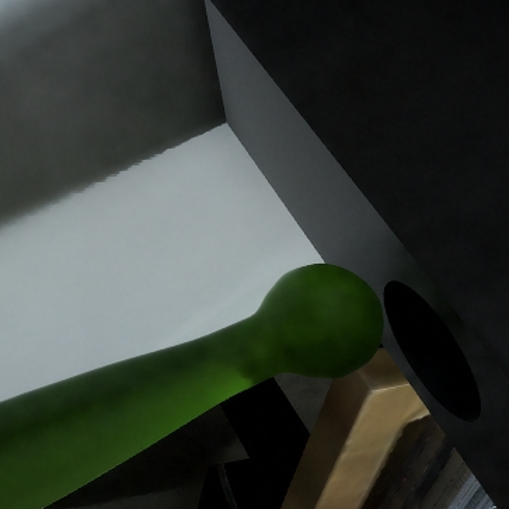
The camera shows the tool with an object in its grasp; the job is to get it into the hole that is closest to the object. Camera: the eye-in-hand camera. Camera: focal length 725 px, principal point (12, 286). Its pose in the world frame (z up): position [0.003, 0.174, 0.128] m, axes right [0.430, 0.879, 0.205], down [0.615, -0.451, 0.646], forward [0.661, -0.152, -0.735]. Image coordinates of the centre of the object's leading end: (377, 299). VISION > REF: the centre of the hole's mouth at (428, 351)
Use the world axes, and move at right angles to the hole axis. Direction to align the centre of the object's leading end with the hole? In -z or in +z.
+z
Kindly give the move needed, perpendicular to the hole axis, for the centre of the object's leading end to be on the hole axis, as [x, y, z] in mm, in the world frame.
[7.6, 0.0, 6.8]
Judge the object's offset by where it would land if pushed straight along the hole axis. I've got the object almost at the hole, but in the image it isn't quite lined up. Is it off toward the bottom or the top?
top
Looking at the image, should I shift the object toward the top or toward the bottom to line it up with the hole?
Shift it toward the bottom of the image.
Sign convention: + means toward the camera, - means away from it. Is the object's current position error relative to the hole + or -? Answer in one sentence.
The error is +.
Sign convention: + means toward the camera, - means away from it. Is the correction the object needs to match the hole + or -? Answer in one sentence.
The correction is -.
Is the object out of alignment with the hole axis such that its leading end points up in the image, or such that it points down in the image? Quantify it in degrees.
3 deg down
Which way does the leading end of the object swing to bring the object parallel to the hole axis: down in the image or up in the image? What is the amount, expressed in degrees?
3 deg up
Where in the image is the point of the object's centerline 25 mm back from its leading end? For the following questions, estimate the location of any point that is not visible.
(220, 364)
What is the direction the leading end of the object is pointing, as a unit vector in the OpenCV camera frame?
[0.89, -0.41, -0.19]
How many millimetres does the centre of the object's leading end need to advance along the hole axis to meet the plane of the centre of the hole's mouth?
3.1 mm
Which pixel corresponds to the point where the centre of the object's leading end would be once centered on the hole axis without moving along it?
(408, 360)
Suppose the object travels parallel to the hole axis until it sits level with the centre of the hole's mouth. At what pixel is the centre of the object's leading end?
(397, 290)
